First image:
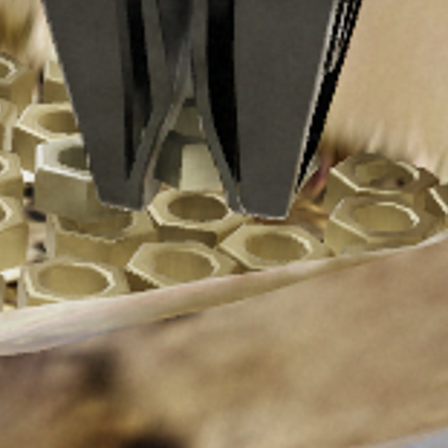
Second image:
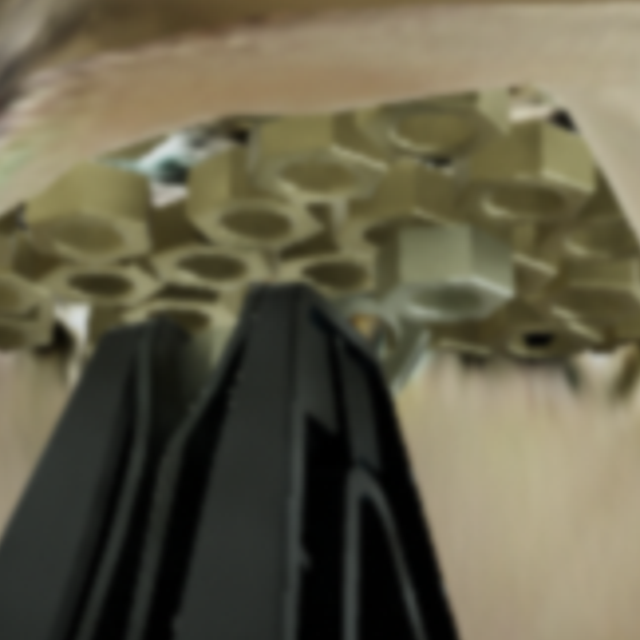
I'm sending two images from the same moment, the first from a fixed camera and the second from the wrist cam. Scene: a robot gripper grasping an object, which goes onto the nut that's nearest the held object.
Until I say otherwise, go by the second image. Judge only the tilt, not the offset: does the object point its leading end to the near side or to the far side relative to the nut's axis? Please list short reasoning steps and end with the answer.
If it were straight, the object would be seen about 72° from end-on
It's seen about 69° from end-on
Its rear end leans 72 - 69 = 3° to the near side, so its leading end points to the far side
So: far side
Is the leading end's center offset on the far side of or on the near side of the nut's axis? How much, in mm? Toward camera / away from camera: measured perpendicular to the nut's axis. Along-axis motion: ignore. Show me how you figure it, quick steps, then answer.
The second image: leading end at (247, 350), nut at (255, 226)
The first image: leading end at (194, 166), nut at (182, 263)
Let g be the gap along the axis, d the offset away from the second image's camera, and s the offset to the right in the second image
s ≈ -0.3 mm
In the second image it looks 7.6 mm out along the axis: 0.93 g + 0.37 d = 7.6
In the first image it looks 0.1 mm across the axis (right is positive): 0.6 d - 0.8 s = 0.1
Solving: g = 8.3 mm, d = -0.2 mm
So: near side, 0.2 mm
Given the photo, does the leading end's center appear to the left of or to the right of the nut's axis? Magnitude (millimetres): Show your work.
Leading end at (247, 350), nut at (255, 226)
Gap along the axis ≈ 8.2 mm
Pushed straight on, it lands at (251, 225)
Its miss has a component of 3.9 px left
Scale that way ≈ 15.41 px/mm
Offset = 3.9 / 15.41 = 0.3 mm
So: left, 0.3 mm
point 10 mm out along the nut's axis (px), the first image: (196, 141)
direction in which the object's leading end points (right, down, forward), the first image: [0.00, 0.78, 0.63]
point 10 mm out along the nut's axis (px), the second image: (250, 380)
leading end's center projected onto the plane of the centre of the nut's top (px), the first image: (183, 265)
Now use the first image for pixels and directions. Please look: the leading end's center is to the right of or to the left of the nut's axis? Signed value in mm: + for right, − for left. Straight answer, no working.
0.1
